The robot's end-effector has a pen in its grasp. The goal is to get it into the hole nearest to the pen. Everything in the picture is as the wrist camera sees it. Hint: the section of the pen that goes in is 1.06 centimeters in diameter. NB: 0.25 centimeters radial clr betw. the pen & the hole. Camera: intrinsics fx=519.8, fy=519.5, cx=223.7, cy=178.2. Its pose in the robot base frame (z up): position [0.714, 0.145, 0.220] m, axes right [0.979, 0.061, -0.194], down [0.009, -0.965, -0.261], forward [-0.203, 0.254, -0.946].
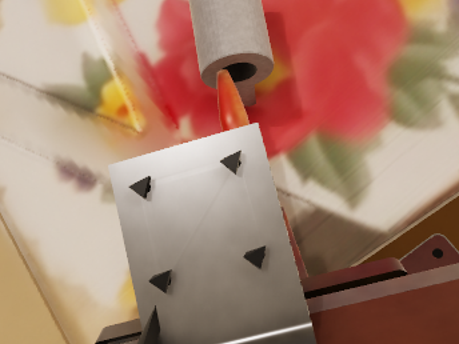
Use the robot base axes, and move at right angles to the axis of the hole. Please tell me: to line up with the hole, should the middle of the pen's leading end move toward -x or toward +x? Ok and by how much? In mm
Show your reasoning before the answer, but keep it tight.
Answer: Move to the right ≈ 5.9 mm, along [0.97, 0.21, -0.10]
Move further from the camera ≈ 4.8 mm, along [-0.10, -0.02, -0.99]
x: 5.9 × 0.97 + 4.8 × -0.1 = 5.2 mm
Final answer: +x, 5.2 mm

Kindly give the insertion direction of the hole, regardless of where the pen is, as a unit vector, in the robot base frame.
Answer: [-0.21, 0.98, 0.00]

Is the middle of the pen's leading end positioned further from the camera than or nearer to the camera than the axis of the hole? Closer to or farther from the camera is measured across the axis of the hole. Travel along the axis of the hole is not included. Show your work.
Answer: Leading end at [222, 72], hole at [237, 72]
Gap along the axis ≈ 1.3 mm
Pushed straight in, it lands at [222, 69]
Its miss has a component of 5.9 px nearer to the camera
Scale that way ≈ 1.23 px/mm
Offset = 5.9 / 1.23 = 4.8 mm
Final answer: Nearer

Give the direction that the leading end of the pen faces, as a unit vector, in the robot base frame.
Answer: [-0.28, 0.96, 0.04]

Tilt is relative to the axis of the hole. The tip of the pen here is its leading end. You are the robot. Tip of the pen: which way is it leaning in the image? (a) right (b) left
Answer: b

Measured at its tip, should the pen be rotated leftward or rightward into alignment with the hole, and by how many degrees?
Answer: Rightward, 4°

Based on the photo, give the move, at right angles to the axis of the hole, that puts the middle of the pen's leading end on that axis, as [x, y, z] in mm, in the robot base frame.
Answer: [5.2, 1.1, -5.4]
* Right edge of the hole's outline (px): [257, 69]
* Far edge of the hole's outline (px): [238, 81]
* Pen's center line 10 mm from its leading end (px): [228, 95]
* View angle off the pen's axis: 63°
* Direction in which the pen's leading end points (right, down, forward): [-0.22, -0.94, 0.27]
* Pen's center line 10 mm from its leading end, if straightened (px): [226, 95]
